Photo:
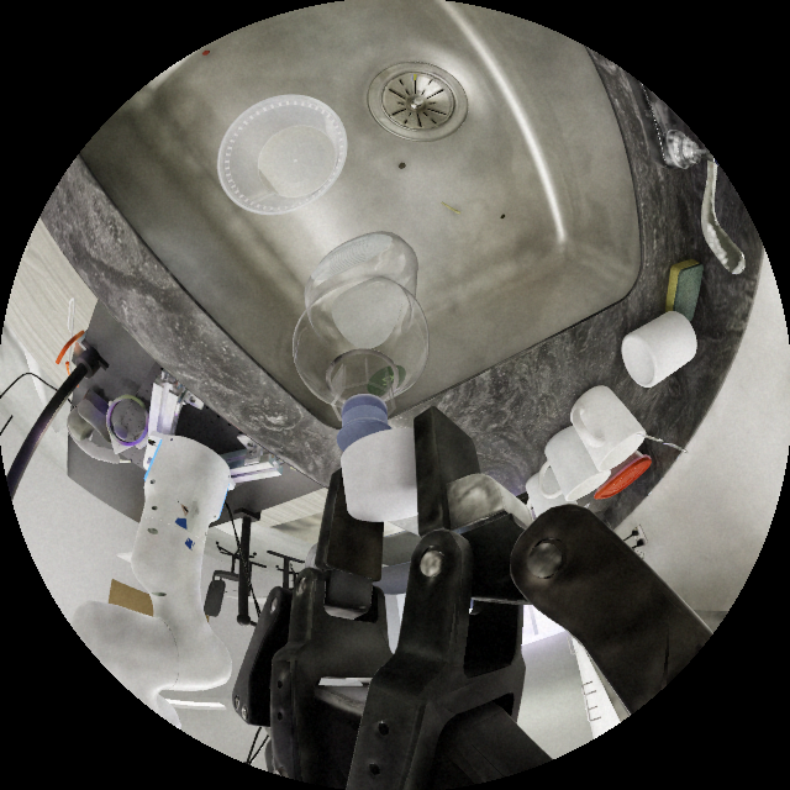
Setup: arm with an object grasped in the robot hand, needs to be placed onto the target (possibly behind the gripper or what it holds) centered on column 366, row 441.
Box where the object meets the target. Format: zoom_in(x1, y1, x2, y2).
zoom_in(330, 370, 510, 550)
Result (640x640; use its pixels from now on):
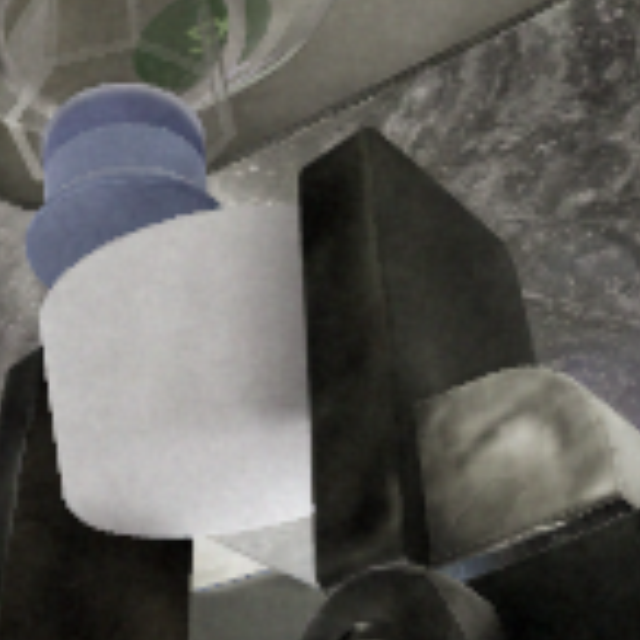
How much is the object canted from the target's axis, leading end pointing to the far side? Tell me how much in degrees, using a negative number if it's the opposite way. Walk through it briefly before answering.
If it were straight, the object would be seen about 55° from end-on
It's seen about 63° from end-on
Its tail end leans 63 - 55 = 8° to the far side, so its leading end points to the near side
So: -8
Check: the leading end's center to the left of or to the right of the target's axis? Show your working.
Leading end at x=216, y=302, target at x=130, y=252
Gap along the axis ≈ 8.8 mm
Pushed straight on, it lands at x=206, y=228
Its miss has a component of 77.9 px right
Scale that way ≈ 10.3 px/mm
Offset = 77.9 / 10.3 = 7.6 mm
So: Right
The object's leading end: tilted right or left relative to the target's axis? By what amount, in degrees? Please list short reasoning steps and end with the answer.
Leading end at x=216, y=302
10 mm back along its center line: x=238, y=403
If it were straight, that would be at x=229, y=398
The difference has a component of 8.3 px right
At about 11.77 px/mm, that's 8.3 / 11.77 = 0.7 mm
Its tail end leans asin(0.7 / 10) = 4° that way, so its leading end points left
So: Left, 4 degrees
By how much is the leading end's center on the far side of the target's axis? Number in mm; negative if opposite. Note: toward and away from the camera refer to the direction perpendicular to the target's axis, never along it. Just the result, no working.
-2.5
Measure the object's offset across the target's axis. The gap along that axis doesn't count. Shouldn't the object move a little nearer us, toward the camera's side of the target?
No
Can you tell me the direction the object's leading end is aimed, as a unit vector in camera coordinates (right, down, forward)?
[-0.19, -0.75, 0.63]
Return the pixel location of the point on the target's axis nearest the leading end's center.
x=135, y=326
